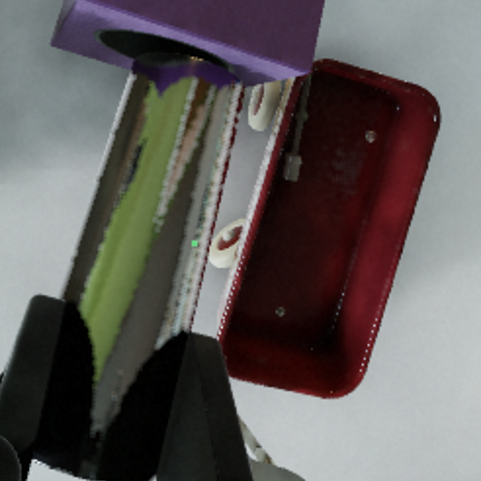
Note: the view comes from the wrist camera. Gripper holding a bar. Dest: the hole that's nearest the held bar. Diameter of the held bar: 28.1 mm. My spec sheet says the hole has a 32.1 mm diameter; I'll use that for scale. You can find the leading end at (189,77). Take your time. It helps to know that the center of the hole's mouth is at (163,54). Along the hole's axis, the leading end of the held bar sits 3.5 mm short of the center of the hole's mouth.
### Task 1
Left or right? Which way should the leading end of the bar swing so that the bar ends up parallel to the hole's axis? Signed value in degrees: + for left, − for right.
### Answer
1

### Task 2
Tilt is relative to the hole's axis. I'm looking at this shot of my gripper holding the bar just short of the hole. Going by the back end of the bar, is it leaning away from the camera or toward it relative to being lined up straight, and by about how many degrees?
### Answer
Toward the camera, 10°

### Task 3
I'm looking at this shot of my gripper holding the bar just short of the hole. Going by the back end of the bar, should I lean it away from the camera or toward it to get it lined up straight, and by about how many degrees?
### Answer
Away from the camera, 10°

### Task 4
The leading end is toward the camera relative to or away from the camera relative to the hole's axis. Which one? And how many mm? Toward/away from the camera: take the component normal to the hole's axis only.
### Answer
Can't tell exactly from this view: probably between 6.0 mm toward and 4.0 mm away. A closer look or another angle would help.
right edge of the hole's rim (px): (228,70)
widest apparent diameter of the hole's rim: 134 px
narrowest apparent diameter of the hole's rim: 28 px
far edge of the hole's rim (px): (162,66)
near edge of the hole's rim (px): (166,38)
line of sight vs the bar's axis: 70 degrees
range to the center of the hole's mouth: 14.3 cm
